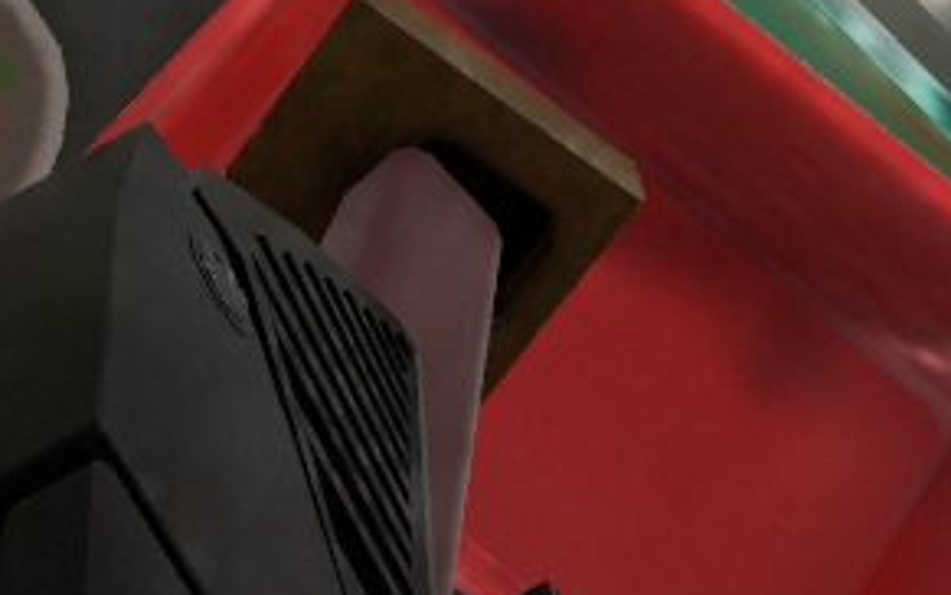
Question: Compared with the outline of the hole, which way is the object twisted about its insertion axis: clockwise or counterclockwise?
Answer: It's twisted clockwise.

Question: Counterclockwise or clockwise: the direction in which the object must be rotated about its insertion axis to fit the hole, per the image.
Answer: counterclockwise

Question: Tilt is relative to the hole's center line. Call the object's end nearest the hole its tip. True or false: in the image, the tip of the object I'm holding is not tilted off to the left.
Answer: True

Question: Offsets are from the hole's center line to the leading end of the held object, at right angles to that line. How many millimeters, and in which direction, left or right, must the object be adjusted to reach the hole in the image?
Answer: 5.2 mm, right

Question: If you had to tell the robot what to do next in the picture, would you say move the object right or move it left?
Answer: I'd say move it right.

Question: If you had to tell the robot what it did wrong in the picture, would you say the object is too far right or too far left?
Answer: I'd say it's too far left.
